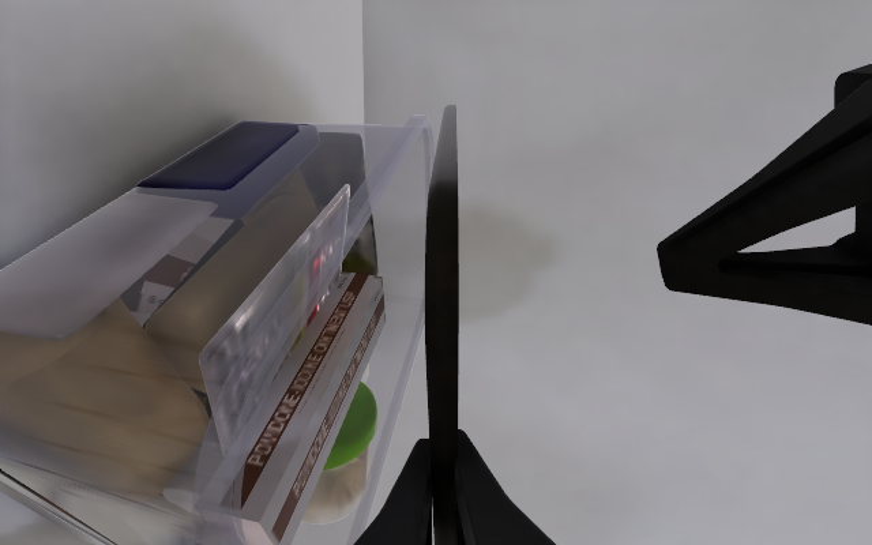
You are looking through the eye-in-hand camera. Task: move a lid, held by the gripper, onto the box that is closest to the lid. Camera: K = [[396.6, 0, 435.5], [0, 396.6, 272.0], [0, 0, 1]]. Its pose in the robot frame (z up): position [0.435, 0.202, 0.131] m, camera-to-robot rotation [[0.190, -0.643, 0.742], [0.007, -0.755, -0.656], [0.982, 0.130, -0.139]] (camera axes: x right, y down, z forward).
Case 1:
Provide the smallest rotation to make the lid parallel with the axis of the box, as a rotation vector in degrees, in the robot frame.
[2, -9, 0]
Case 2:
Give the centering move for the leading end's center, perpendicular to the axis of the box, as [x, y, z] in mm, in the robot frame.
[-23.0, -6.1, 0.0]
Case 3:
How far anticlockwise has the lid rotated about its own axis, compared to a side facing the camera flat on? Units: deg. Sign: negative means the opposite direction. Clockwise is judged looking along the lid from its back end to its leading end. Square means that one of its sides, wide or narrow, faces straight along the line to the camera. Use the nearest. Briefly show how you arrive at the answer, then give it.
Across its leading end, its midline runs from (439, 128) to (444, 395)
Square to the camera, that would run from (442, 137) to (441, 438)
So it's rolled about 31° anticlockwise
Answer: 31
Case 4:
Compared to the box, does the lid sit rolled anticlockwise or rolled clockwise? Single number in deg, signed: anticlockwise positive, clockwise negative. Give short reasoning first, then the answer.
Across its leading end, its midline runs from (439, 128) to (444, 395)
Matched to the box, that would run from (438, 138) to (444, 376)
So it's rolled about 11° clockwise
Answer: -11
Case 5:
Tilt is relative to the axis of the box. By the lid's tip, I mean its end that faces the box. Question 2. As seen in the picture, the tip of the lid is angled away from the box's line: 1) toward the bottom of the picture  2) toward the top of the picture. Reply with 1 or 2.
1
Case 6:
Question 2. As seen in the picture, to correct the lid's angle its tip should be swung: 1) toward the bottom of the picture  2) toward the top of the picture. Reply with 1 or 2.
2
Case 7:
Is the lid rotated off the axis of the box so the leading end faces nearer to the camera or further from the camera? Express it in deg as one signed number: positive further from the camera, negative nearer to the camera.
-5
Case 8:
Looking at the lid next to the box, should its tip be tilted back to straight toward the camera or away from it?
Its tip should be tilted back away from the camera.
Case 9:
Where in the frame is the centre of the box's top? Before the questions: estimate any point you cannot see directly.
(392, 329)
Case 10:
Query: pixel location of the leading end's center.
(442, 286)
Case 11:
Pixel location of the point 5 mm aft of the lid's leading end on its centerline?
(453, 286)
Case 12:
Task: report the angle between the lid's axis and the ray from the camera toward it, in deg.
88
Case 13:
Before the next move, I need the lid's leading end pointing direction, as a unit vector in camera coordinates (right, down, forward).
[-1.00, 0.00, 0.05]
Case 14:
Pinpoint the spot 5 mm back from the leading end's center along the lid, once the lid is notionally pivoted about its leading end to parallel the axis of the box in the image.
(453, 287)
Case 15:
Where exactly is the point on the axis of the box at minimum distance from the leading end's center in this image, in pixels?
(431, 335)
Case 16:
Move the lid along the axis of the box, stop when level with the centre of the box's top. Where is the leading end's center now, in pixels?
(405, 281)
